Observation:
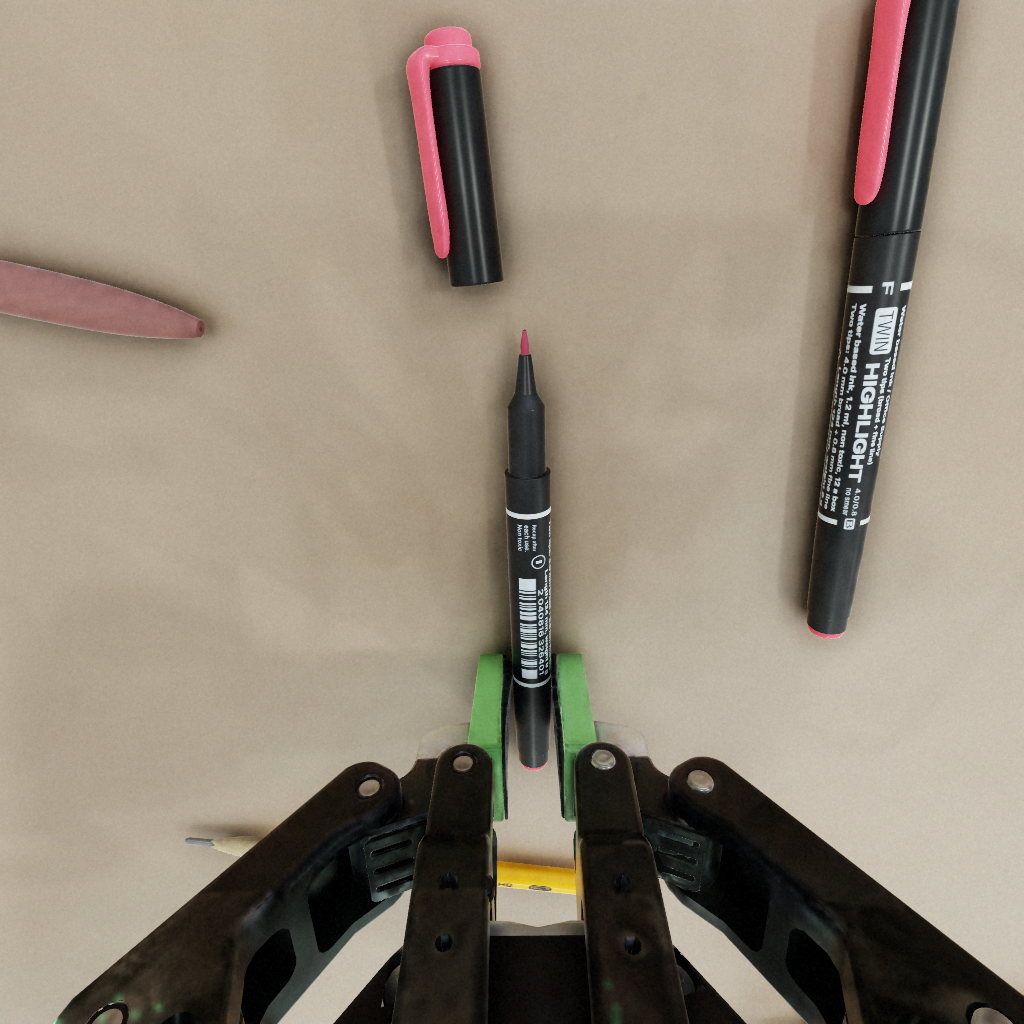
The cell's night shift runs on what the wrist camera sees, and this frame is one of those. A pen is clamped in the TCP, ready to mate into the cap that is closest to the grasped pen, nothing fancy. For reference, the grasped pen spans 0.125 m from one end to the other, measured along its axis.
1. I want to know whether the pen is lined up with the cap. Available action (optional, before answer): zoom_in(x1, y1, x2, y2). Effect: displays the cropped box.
zoom_in(400, 250, 630, 480)
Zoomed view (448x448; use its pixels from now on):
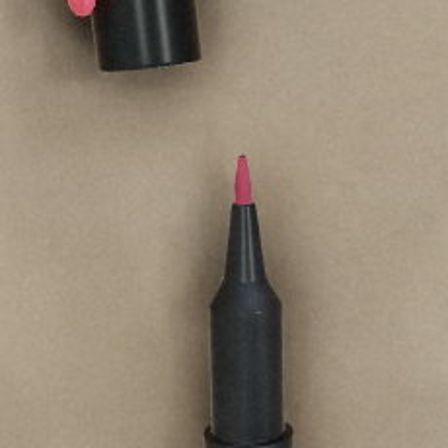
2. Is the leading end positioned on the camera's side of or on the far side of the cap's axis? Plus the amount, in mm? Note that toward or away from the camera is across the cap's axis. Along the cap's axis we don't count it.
Hard to tell from this view: somewhere between 7.0 mm to the camera's side and 8.0 mm to the far side. A closer look or another angle would help.
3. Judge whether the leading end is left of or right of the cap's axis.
right
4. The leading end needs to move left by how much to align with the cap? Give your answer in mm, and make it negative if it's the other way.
8.6
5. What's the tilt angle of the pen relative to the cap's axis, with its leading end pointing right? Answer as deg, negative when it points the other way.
4.2
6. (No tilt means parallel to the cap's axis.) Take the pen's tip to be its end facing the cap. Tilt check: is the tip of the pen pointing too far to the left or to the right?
right
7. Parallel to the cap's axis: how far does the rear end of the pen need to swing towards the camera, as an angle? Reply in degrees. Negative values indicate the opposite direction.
-0.1
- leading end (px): (242, 154)
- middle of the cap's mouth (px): (150, 65)
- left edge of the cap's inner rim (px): (107, 70)
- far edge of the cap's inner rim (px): (151, 63)
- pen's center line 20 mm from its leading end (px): (246, 335)
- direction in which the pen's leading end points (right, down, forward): [-0.03, -0.91, -0.42]
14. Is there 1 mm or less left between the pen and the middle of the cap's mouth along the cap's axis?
no
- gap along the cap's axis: 9.9 mm
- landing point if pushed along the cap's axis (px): (233, 55)
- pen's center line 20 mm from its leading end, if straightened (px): (258, 334)
